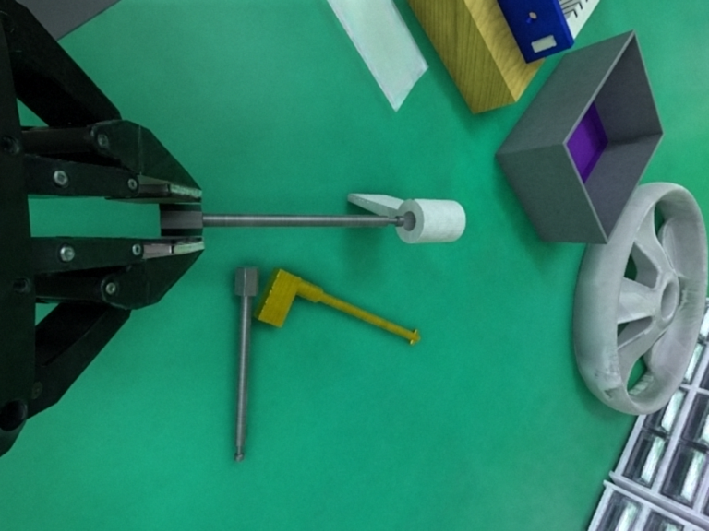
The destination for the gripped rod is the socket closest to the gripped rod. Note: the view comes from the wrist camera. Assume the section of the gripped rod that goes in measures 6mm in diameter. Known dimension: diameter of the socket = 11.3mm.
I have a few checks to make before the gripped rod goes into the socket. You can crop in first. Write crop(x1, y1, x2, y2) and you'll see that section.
crop(340, 170, 440, 270)
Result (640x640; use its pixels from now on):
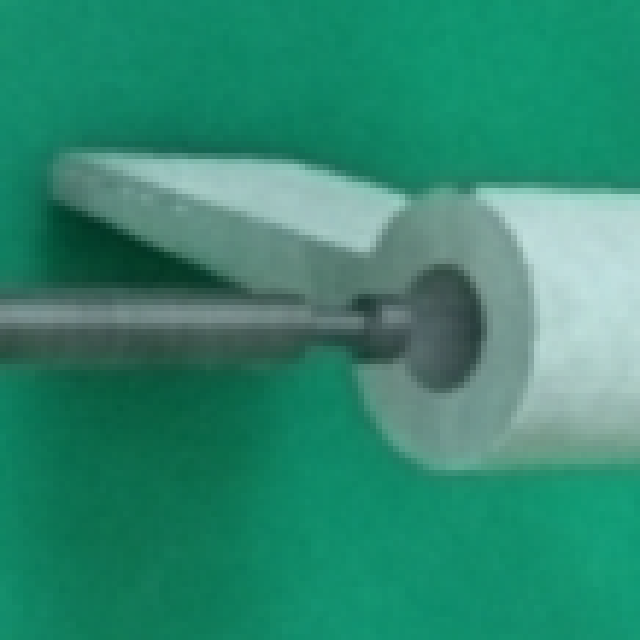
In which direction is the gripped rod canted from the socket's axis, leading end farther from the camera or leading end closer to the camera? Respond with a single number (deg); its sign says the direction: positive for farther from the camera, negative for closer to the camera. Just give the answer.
-7
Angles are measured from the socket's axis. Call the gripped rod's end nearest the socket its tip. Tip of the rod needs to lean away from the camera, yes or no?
Yes
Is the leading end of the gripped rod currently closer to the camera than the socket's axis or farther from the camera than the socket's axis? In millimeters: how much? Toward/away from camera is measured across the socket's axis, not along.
1.7 mm closer
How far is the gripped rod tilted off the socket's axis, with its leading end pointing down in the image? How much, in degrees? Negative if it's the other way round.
0
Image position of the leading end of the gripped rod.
(398, 328)
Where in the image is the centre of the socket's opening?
(441, 329)
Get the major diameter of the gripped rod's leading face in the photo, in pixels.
71
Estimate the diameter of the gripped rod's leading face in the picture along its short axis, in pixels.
39
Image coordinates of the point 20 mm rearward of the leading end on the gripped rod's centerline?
(191, 327)
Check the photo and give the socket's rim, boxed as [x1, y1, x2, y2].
[398, 263, 485, 394]
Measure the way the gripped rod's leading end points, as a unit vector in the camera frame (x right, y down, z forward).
[0.89, -0.05, 0.45]
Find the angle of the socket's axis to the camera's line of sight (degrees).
48
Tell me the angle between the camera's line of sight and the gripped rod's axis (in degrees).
56
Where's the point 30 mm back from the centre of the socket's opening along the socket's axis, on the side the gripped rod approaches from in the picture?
(158, 329)
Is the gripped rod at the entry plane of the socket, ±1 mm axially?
No
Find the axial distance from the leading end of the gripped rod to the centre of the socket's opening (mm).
6.3
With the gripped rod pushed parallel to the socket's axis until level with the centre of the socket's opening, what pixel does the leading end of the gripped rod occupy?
(454, 328)
